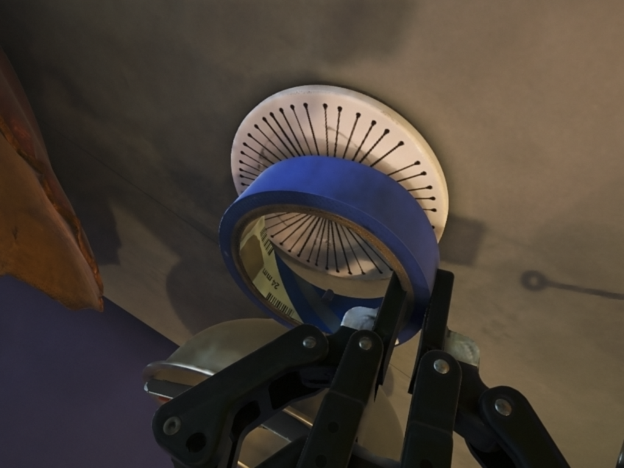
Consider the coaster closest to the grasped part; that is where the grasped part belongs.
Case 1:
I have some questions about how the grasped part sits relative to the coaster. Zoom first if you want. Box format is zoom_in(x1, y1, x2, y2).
zoom_in(190, 10, 570, 390)
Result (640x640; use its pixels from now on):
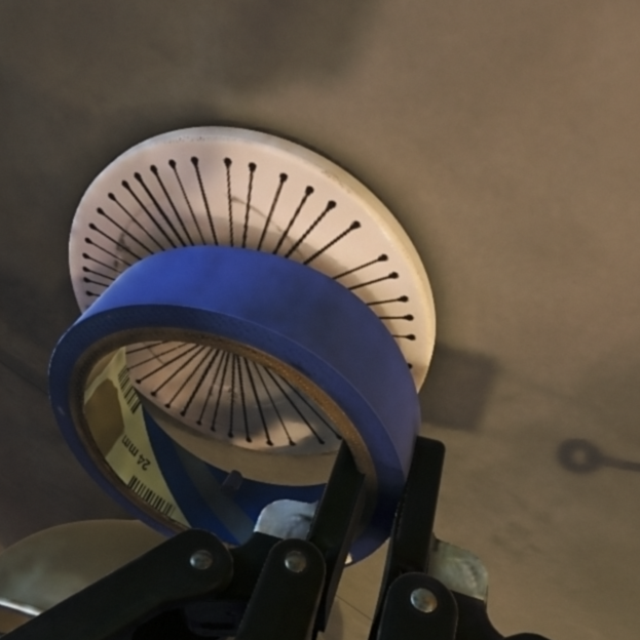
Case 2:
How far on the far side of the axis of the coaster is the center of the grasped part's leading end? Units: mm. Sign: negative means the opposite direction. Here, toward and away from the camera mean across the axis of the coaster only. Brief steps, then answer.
Leading end at (245,395), coaster at (232,324)
Gap along the axis ≈ 9.8 mm
Pushed straight on, it lands at (257,372)
Its miss has a component of 29.2 px away from the camera
Scale that way ≈ 2.51 px/mm
Offset = 29.2 / 2.51 = 11.6 mm
So: +11.6
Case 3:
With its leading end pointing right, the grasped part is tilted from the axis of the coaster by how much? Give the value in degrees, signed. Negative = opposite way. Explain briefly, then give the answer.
Leading end at (245,395)
20 mm back along its center line: (218,446)
If it were straight, that would be at (217,447)
The difference has a component of 0.5 px right
At about 3.92 px/mm, that's 0.5 / 3.92 = 0.1 mm
Its tail end leans asin(0.1 / 20) = 0° that way
So: 0
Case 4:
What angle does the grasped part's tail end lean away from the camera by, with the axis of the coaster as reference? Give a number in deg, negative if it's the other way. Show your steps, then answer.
Leading end at (245,395)
20 mm back along its center line: (218,446)
If it were straight, that would be at (217,447)
The difference has a component of 1.4 px toward the camera
At about 2.29 px/mm, that's 1.4 / 2.29 = 0.6 mm
Its tail end leans asin(0.6 / 20) = 2° that way, so its leading end points away from the camera
So: -2
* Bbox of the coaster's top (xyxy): [67, 138, 430, 455]
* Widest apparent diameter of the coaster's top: 390 px
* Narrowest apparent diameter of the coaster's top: 286 px
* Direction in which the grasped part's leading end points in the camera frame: [0.38, -0.63, 0.67]
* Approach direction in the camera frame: [0.40, -0.65, 0.65]
